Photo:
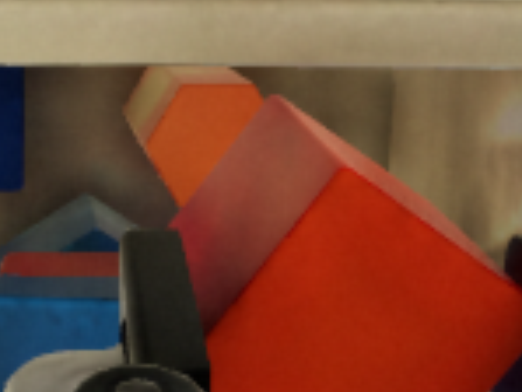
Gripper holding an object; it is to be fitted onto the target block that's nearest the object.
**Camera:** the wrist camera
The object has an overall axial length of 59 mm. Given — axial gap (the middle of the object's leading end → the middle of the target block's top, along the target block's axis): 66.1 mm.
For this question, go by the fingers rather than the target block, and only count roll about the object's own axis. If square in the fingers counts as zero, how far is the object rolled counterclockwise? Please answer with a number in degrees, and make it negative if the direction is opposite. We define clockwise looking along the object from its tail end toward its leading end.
-35
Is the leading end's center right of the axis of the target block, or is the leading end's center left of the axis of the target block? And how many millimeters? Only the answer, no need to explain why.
0.9 mm right
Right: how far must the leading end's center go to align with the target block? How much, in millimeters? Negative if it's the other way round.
-0.9
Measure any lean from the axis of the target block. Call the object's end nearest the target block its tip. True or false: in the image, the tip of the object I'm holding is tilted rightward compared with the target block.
True
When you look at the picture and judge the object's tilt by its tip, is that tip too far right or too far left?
The tip is too far right.
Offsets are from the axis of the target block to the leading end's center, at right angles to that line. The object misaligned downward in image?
Yes
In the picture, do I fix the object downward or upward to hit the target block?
Fix it upward in the picture.
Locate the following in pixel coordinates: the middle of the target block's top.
(217, 146)
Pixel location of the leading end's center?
(289, 224)
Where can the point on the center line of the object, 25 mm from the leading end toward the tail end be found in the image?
(318, 266)
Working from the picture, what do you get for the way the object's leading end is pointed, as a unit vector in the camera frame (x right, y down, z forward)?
[0.03, -0.19, 0.98]
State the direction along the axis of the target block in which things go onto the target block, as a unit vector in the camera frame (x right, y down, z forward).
[-0.02, -0.18, 0.98]
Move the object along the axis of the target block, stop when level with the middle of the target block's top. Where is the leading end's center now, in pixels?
(221, 152)
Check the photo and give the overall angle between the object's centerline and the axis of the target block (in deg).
3
